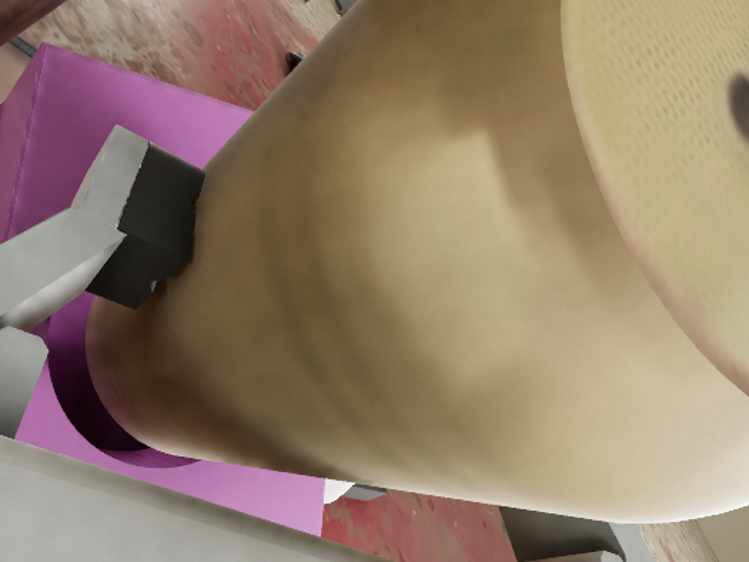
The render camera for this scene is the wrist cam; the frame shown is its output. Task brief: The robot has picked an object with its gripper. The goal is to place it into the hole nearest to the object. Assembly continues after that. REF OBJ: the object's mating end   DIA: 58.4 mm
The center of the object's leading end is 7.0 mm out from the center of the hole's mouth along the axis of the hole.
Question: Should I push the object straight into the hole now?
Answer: Not yet. Tilt the object's tail end 8° down in the image and 4° away from the camera, pivoting on its leading end. Move the object 3.4 mm towards the camera. Then push it straight in.
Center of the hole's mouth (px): (175, 340)
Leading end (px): (199, 339)
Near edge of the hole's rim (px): (47, 336)
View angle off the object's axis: 22°
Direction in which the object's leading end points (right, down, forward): [-0.48, 0.28, 0.83]
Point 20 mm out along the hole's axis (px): (209, 341)
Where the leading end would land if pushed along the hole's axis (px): (187, 339)
